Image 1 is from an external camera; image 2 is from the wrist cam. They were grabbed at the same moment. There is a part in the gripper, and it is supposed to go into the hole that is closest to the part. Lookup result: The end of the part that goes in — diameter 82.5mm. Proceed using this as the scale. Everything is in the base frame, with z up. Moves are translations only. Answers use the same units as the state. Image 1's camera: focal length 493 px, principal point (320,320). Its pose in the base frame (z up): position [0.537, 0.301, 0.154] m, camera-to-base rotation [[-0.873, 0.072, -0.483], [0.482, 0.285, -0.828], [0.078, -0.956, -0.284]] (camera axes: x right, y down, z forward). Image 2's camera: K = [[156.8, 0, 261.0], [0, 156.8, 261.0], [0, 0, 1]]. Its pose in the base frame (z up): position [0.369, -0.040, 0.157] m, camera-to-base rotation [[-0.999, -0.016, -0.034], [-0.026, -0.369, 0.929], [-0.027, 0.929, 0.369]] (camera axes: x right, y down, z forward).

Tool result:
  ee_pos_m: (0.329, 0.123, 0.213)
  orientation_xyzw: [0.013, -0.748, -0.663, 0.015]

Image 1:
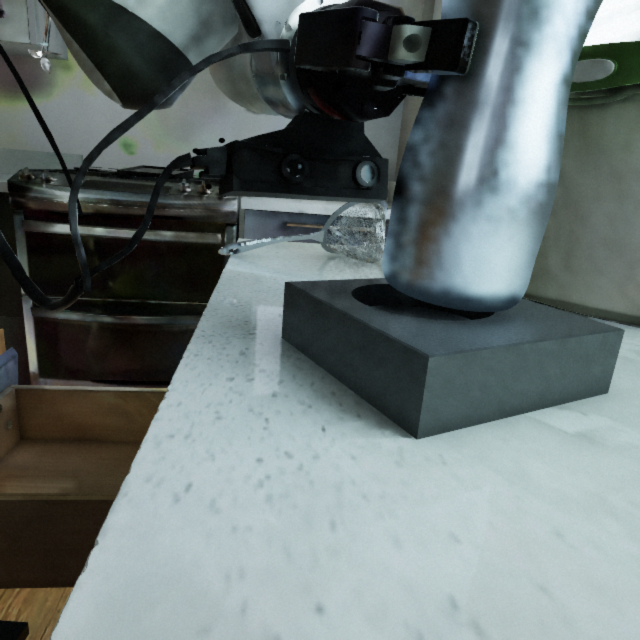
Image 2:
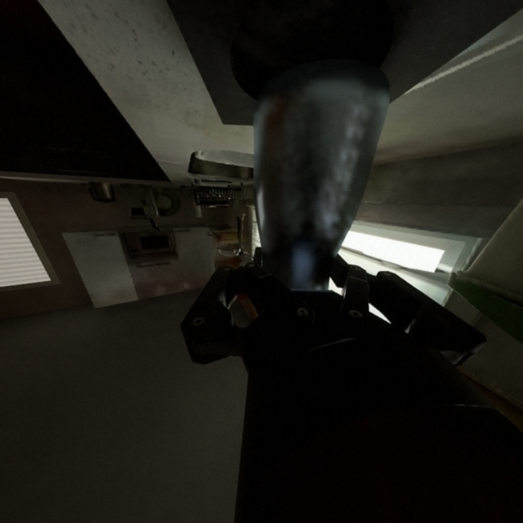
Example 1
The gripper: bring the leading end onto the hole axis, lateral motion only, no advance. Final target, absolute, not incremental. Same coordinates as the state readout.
(0.341, 0.115, 0.213)
